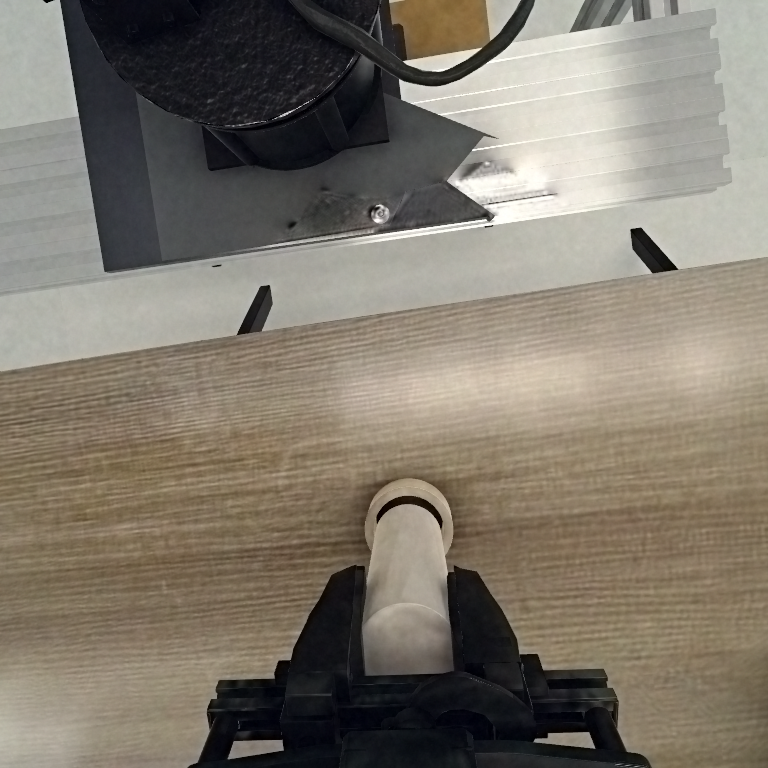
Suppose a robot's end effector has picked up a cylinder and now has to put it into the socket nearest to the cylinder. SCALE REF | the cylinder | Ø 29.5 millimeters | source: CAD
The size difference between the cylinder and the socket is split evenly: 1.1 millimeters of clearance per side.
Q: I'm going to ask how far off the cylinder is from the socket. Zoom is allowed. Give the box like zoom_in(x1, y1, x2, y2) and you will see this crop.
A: zoom_in(320, 460, 580, 720)
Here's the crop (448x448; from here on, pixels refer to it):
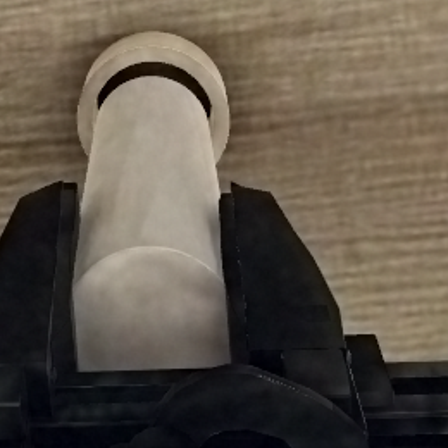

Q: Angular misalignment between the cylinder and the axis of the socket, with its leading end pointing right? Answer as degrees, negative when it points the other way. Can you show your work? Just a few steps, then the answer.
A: Leading end at (151, 131)
50 mm back along its center line: (151, 217)
If it were straight, that would be at (147, 216)
The difference has a component of 4.7 px right
At about 4.84 px/mm, that's 4.7 / 4.84 = 1.0 mm
Its tail end leans asin(1.0 / 50) = 1° that way, so its leading end points left
Answer: -1

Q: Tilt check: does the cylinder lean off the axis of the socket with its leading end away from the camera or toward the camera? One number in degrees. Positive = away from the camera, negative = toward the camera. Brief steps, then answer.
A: If it were straight, the cylinder would be seen about 20° from end-on
It's seen about 20° from end-on
Its tail end leans 20 - 20 = 0°
Answer: 0
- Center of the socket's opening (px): (152, 121)
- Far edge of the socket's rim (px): (149, 180)
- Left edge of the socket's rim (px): (92, 116)
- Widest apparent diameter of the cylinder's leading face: 114 px
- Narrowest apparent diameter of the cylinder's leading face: 110 px
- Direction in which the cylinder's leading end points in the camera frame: [0.05, -0.08, 1.00]
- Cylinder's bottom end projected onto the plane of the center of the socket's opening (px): (152, 120)
